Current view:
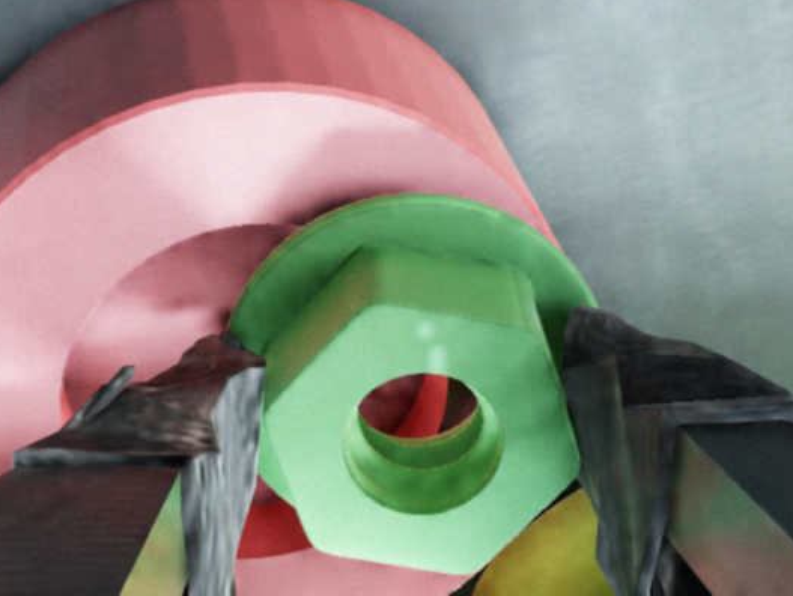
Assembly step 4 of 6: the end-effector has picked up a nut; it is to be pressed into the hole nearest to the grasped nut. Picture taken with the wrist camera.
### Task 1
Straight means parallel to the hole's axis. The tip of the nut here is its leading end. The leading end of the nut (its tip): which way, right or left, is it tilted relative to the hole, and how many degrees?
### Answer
Right, 7°
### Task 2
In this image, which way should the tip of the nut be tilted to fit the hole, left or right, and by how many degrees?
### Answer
Left, 7 degrees
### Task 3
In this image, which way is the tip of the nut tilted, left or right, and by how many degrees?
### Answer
Right, 7 degrees
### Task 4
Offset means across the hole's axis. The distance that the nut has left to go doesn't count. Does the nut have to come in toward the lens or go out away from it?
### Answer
out
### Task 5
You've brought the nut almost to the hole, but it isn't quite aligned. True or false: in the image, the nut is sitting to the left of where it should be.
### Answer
False
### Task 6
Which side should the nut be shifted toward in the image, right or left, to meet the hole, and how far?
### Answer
Left, 14 mm
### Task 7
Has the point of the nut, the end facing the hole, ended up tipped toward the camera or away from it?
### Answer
Away from it
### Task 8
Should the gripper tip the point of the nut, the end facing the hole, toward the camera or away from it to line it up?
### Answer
Toward the camera
